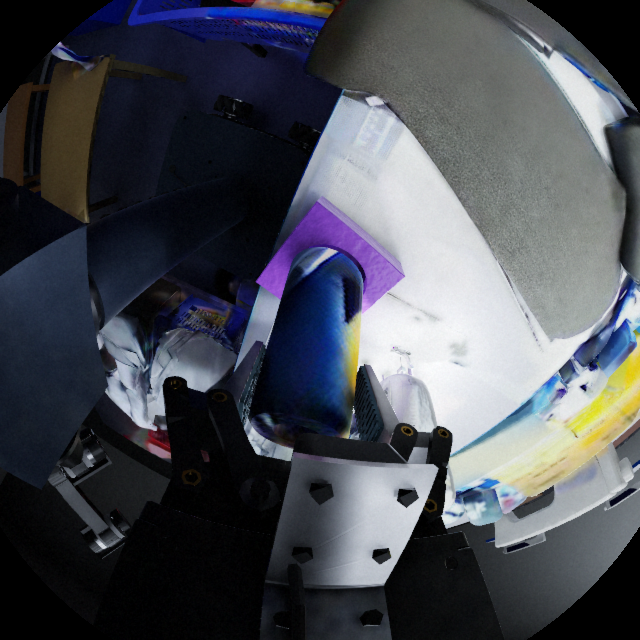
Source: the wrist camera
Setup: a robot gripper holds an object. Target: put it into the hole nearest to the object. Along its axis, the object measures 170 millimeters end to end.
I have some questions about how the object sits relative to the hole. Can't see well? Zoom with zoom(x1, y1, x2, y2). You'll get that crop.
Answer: zoom(130, 160, 460, 490)
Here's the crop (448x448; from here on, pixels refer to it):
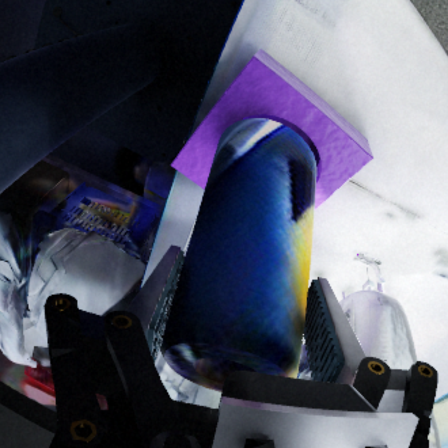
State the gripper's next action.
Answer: Swing the object's rear end 4.4° left and 3.5° towards the camera, pivoting on its leading end. Shift the object 4.3 mm right and 3.2 mm away from the camera. Then slide it straight in.
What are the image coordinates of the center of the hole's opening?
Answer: (274, 158)
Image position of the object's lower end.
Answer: (268, 158)
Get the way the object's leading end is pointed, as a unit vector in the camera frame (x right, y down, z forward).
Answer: [0.08, -0.63, 0.77]
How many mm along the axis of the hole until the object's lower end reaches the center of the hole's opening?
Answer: 9.7 mm
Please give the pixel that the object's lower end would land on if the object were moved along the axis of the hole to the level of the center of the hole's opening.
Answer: (269, 153)
